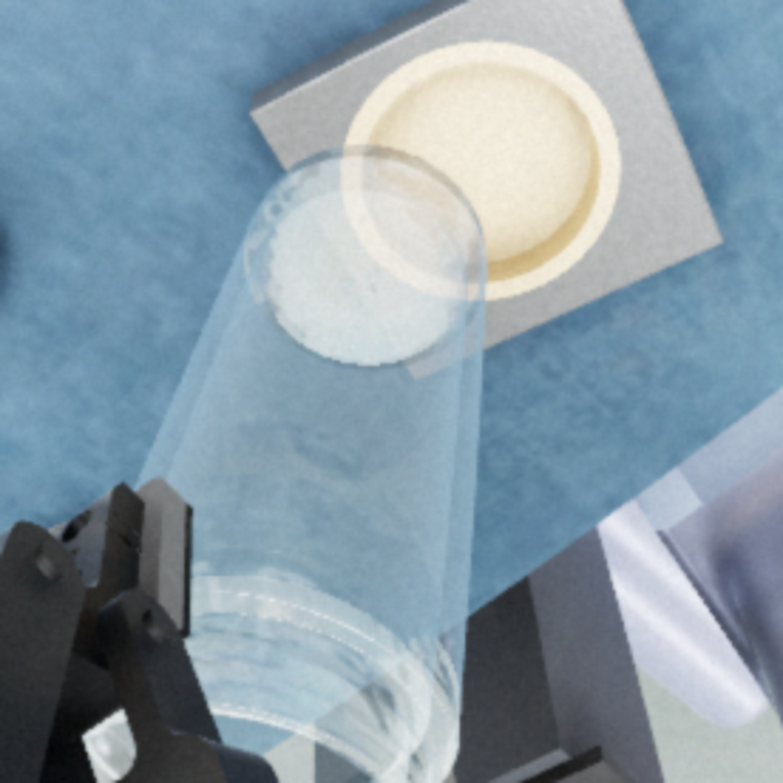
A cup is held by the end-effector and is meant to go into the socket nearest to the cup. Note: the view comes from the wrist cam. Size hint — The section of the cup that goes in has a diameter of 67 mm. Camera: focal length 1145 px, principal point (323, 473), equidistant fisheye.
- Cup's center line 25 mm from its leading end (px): (358, 295)

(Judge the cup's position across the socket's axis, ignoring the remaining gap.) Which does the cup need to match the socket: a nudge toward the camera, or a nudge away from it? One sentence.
It needs a nudge toward the camera.
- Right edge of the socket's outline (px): (600, 158)
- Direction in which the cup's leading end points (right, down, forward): [0.14, -0.62, 0.77]
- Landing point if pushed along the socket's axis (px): (367, 241)

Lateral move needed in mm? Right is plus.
35 mm

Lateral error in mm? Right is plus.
-35 mm
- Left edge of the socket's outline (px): (363, 197)
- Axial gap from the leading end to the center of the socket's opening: 7 mm
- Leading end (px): (368, 252)

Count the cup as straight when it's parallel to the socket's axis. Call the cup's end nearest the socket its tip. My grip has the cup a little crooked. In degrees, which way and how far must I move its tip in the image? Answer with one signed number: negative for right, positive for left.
8°

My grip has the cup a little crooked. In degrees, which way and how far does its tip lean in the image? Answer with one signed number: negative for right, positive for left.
-8°
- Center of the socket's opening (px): (482, 177)
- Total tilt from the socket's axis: 8°
